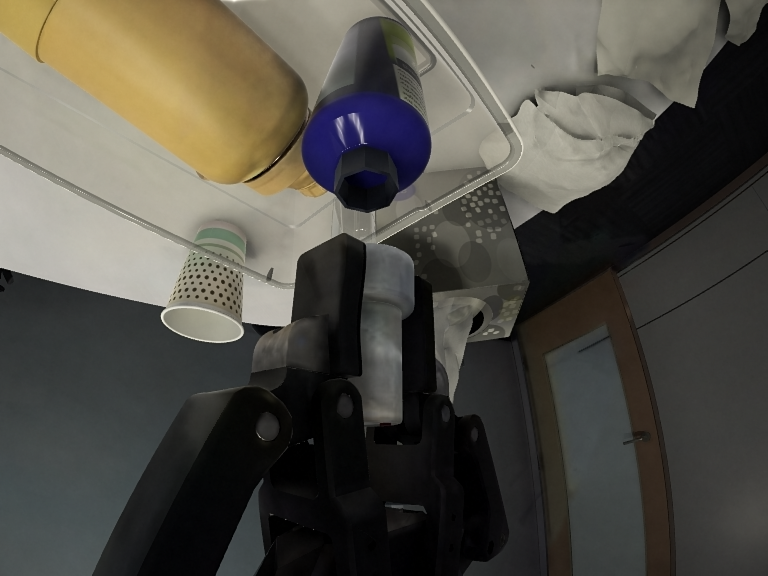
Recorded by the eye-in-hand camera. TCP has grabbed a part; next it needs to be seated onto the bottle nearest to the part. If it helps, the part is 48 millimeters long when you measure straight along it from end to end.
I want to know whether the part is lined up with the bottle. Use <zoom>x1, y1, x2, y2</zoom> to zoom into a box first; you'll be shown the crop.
<zoom>150, 110, 520, 480</zoom>
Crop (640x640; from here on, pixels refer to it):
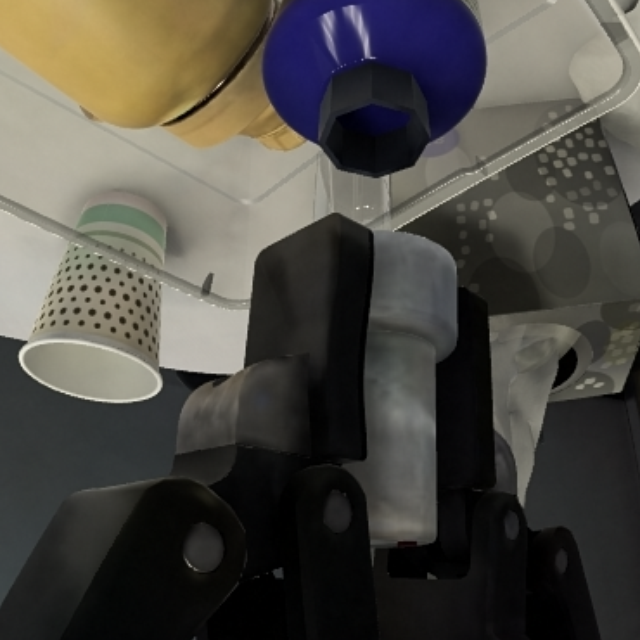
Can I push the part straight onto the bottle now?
Not yet. Swing the part's rear end 4° nearer to the camera, pivoting on its leading end. Shift the part 5 mm nearer to the camera. Then push it straight on.
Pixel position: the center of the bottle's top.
[374, 140]
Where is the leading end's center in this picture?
[379, 272]
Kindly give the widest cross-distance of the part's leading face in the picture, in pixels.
154 px
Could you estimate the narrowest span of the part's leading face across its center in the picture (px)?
77 px
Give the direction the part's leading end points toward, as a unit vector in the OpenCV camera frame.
[-0.03, -0.90, 0.44]
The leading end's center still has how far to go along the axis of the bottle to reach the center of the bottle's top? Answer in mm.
29 mm
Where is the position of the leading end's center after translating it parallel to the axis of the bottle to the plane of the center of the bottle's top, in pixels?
[375, 158]
